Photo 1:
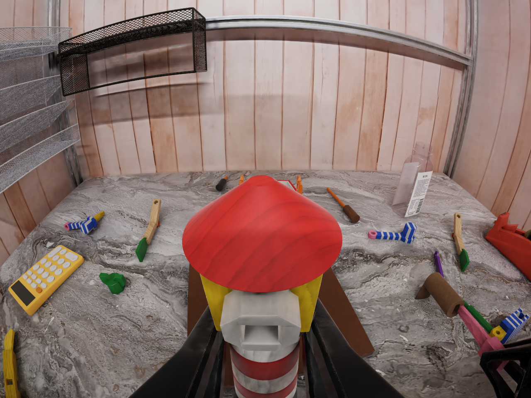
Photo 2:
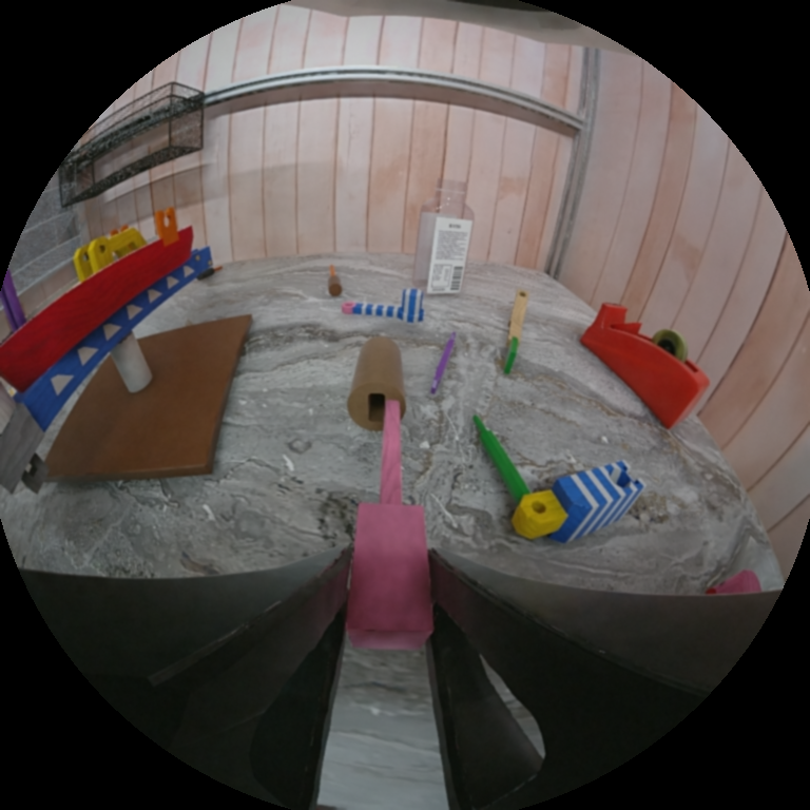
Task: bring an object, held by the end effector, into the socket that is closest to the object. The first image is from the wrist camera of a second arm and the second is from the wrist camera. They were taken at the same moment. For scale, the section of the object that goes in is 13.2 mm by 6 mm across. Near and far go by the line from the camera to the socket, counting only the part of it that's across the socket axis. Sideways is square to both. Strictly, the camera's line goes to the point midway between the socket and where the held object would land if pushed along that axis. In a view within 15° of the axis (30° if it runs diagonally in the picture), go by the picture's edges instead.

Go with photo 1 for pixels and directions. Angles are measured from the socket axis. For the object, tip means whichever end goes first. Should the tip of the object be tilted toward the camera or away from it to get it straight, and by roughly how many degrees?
Toward the camera, 2°

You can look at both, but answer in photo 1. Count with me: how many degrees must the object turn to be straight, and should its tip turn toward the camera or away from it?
2 degrees, toward the camera.

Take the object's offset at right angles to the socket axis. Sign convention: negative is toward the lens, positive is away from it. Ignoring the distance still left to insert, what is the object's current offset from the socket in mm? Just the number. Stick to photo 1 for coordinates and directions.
5

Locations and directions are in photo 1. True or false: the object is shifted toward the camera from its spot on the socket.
False

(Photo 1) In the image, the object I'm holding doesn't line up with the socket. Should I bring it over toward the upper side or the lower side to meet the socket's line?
lower

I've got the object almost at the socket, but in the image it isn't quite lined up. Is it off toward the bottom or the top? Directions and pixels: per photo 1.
top

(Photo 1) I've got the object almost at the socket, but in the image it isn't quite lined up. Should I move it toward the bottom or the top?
bottom
